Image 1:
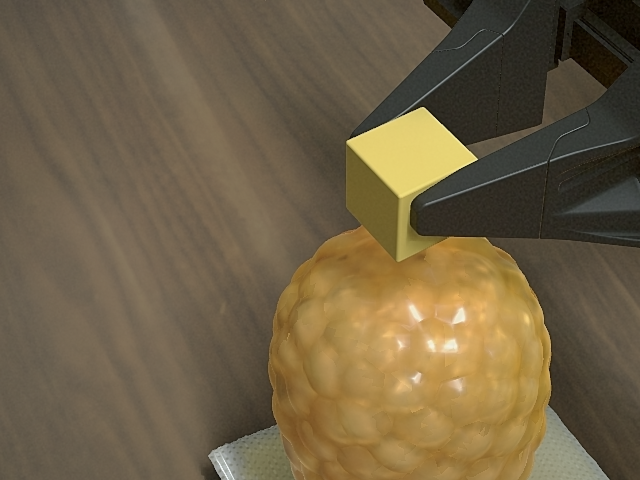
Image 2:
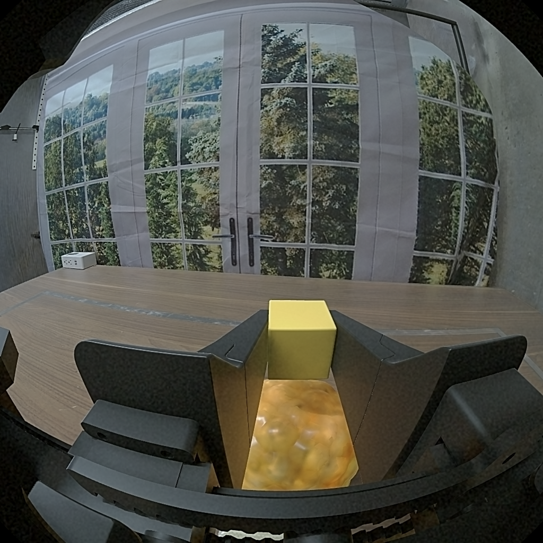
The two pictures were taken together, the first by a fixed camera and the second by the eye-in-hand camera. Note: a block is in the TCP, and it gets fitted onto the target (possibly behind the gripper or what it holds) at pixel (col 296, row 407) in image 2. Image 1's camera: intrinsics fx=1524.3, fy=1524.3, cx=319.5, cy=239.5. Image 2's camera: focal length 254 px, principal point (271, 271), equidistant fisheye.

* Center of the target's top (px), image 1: (426, 259)
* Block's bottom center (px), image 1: (408, 217)
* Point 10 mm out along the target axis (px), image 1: (427, 235)
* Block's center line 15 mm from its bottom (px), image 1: (410, 176)
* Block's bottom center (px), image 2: (296, 361)
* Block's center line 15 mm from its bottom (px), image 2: (298, 333)
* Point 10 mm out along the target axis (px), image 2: (297, 392)
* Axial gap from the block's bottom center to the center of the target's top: 22.2 mm
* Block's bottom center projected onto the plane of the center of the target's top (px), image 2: (293, 397)
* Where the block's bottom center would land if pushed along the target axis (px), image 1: (407, 271)
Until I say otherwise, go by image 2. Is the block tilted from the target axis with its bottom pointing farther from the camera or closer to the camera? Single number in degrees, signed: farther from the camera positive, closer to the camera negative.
1
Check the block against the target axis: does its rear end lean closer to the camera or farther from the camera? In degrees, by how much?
1° closer
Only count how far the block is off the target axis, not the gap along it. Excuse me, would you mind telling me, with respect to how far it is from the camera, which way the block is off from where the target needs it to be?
Too far from the camera
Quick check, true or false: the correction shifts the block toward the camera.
True
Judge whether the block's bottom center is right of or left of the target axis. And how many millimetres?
1.6 mm left
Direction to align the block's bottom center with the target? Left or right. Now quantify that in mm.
1.6 mm right
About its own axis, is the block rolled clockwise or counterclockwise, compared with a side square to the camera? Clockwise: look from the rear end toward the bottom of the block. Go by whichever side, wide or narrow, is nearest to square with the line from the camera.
Counterclockwise
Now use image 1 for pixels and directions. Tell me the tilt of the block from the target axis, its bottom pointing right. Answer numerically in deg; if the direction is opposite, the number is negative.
-1
